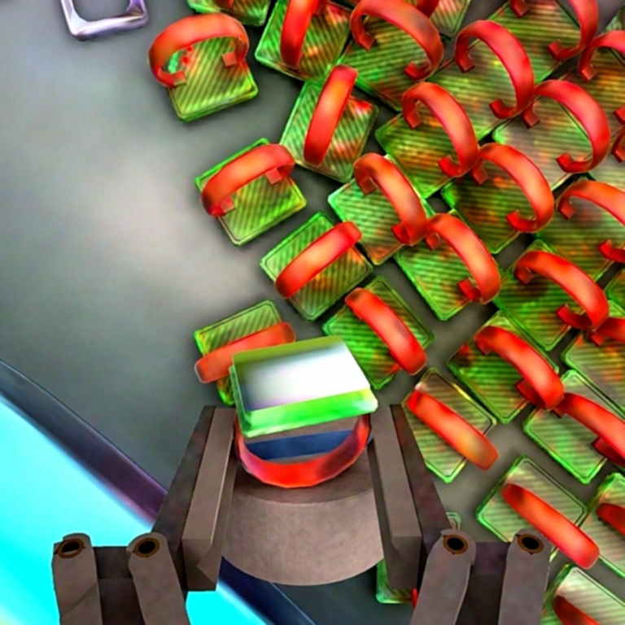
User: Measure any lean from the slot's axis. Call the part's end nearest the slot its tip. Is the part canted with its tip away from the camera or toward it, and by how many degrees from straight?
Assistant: Tip away from the camera, 9.3°
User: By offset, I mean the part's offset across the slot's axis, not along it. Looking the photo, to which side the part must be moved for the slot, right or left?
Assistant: Left
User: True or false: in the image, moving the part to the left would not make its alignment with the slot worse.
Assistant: True
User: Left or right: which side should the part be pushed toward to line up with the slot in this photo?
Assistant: left
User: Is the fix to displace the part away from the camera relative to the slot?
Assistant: Yes
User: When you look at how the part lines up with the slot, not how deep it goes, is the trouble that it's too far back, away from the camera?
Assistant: No
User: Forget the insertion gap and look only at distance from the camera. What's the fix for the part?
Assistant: Move it away from the camera.
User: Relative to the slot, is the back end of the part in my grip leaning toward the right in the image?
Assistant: No
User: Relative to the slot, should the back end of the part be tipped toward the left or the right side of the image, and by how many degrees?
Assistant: Toward the right side, 3.9 degrees
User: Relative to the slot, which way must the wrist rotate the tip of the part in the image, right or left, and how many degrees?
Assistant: Left, 3.9 degrees
